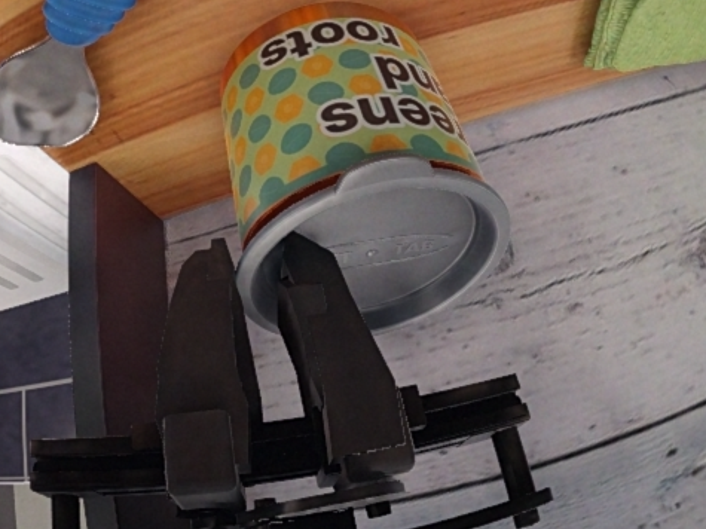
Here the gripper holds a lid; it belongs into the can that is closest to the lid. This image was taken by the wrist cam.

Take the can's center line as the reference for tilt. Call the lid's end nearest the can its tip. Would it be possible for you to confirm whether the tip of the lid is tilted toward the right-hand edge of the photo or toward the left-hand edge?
It is tilted toward the left-hand edge.
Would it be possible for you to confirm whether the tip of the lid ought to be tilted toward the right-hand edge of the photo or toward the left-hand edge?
It ought to be tilted toward the right-hand edge.
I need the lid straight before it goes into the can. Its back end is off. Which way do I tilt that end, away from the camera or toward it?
Away from the camera.
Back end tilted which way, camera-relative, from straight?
Toward the camera.
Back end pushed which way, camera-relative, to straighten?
Away from the camera.
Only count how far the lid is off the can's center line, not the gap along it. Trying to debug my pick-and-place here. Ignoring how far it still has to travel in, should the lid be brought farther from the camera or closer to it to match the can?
Farther
